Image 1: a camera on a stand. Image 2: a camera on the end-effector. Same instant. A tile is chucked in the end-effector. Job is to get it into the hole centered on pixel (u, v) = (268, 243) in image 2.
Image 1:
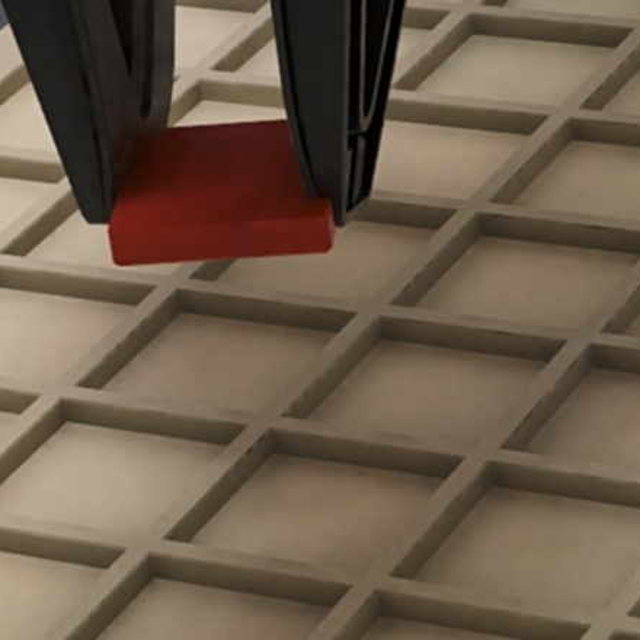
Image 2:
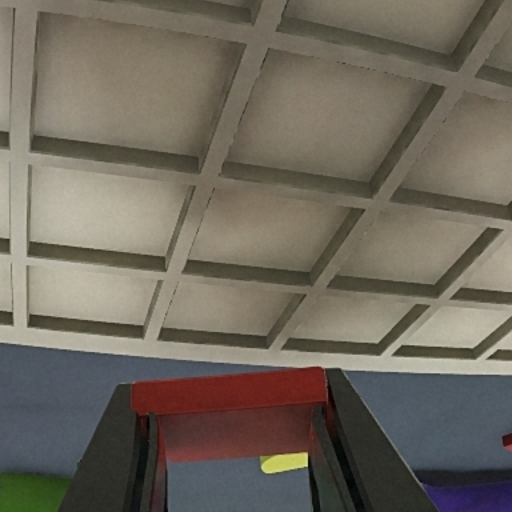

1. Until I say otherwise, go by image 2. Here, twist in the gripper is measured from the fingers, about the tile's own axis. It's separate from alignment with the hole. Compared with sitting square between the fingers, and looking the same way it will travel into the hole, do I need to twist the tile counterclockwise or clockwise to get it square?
clockwise
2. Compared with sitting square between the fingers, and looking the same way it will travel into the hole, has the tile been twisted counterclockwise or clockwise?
counterclockwise
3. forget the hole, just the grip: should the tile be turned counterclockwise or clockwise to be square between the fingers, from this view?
clockwise
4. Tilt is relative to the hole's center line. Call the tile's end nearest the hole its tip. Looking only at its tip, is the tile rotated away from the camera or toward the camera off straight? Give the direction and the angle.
Toward the camera, 2°
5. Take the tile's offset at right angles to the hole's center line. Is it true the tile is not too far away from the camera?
Yes
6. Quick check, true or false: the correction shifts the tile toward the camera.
False
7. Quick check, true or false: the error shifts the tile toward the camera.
True
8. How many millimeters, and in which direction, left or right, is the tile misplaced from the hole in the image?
6.7 mm, left
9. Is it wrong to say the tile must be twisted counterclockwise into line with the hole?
Yes
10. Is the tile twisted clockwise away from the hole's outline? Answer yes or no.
No
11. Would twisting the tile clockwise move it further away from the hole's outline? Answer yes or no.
No
